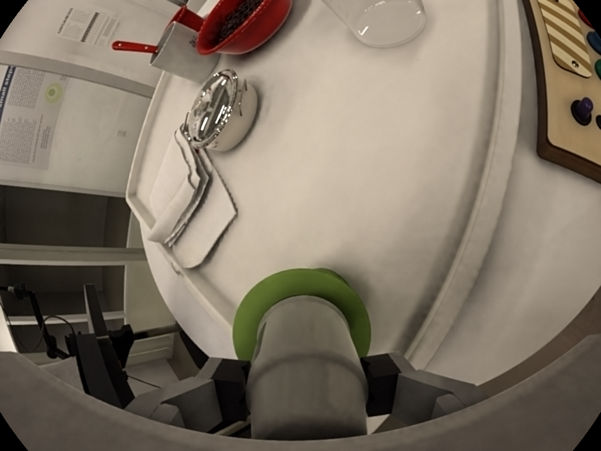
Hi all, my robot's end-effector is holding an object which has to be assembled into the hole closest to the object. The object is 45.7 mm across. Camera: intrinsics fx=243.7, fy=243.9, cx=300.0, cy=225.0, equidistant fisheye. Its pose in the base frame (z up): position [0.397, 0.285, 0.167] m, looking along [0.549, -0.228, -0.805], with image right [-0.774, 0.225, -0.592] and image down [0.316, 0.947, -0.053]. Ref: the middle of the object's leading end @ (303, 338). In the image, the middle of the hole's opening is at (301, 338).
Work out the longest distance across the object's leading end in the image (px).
91

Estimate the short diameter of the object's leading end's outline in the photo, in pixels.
80

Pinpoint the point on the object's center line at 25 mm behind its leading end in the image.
(305, 363)

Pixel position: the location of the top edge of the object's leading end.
(303, 295)

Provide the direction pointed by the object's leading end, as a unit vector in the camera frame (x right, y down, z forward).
[-0.01, 0.03, 1.00]

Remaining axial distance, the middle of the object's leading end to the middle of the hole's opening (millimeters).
Unclear when looking along the axis: about 0 to 10 mm. A side view would settle it.

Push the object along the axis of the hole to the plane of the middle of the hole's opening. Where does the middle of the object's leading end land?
(303, 335)

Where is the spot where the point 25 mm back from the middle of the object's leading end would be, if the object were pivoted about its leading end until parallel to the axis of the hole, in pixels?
(304, 352)

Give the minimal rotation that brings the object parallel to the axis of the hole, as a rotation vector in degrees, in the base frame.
[9, -2, 7]

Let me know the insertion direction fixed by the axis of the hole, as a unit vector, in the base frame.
[0.61, 0.00, -0.79]

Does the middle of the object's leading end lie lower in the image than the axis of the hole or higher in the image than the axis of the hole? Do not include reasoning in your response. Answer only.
Higher

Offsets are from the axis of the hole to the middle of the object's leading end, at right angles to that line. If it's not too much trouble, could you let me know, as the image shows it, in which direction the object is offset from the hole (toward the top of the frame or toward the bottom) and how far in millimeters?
Toward the top of the frame, 1.4 mm

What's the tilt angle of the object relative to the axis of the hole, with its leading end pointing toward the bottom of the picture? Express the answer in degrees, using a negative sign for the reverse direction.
-11.8

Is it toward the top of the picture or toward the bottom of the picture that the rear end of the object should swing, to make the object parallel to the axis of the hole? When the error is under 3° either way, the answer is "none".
Up

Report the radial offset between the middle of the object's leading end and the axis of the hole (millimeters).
1.6
